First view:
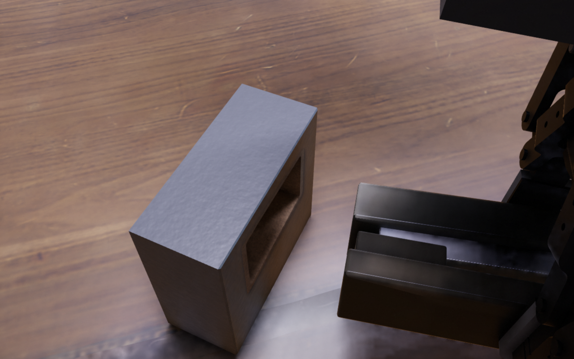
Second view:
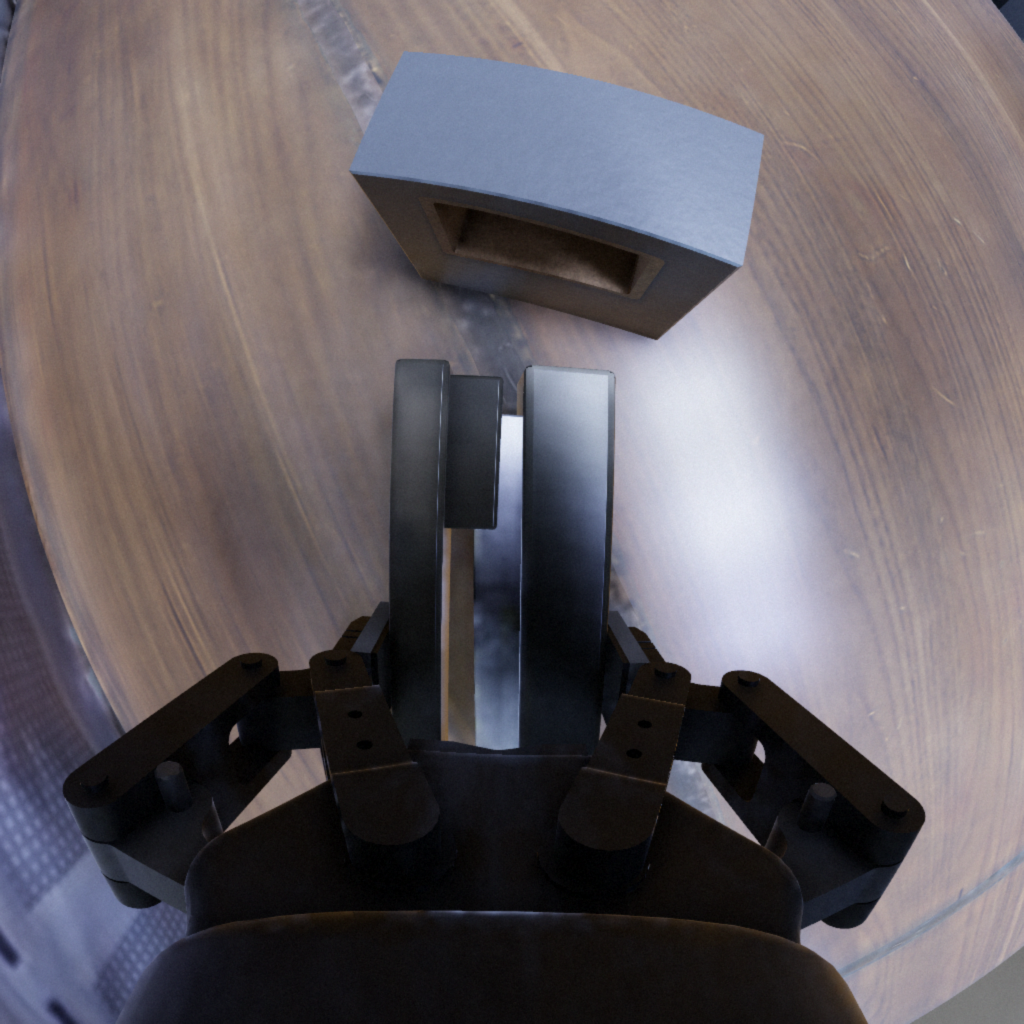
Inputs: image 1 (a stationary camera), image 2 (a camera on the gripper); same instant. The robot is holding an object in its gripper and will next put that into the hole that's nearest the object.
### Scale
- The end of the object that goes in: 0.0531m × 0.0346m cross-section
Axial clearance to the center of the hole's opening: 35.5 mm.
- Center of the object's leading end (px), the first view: (348, 246)
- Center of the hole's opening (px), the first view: (276, 218)
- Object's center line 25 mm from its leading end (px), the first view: (405, 256)
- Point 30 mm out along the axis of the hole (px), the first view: (336, 242)
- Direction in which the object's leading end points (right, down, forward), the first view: [-0.98, -0.16, 0.13]
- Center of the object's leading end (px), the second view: (505, 371)
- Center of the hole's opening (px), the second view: (540, 251)
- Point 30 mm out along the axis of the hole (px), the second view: (511, 352)
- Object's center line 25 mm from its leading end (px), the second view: (500, 466)
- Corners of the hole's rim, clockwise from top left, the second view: (432, 201), (652, 255), (627, 297), (453, 252)
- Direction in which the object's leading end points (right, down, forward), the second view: [0.05, -0.99, -0.12]
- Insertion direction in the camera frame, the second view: [0.27, -0.96, -0.12]
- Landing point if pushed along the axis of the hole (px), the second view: (540, 250)
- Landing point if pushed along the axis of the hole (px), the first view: (275, 218)
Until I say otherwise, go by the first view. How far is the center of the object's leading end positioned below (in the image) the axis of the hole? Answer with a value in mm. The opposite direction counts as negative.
-0.2
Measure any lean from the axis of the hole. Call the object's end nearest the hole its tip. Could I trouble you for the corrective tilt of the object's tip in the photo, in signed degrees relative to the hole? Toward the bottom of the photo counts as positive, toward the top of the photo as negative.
-11°
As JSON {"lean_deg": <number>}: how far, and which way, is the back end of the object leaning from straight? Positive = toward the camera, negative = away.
{"lean_deg": -7}
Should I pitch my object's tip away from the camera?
Yes.
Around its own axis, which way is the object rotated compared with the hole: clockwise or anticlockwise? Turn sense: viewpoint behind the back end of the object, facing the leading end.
Clockwise
